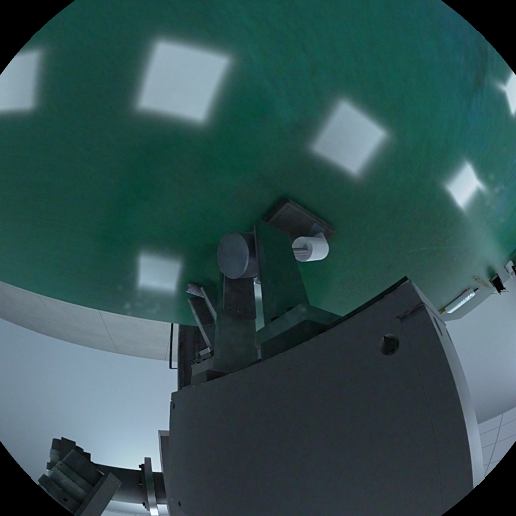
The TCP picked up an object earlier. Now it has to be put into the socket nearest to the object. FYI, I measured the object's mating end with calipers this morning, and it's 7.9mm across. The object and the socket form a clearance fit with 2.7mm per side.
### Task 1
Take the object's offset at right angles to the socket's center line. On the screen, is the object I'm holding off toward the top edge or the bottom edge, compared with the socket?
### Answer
bottom
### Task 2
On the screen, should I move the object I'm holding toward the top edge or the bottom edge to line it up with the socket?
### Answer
top
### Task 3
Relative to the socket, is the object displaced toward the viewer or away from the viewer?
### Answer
Toward the viewer
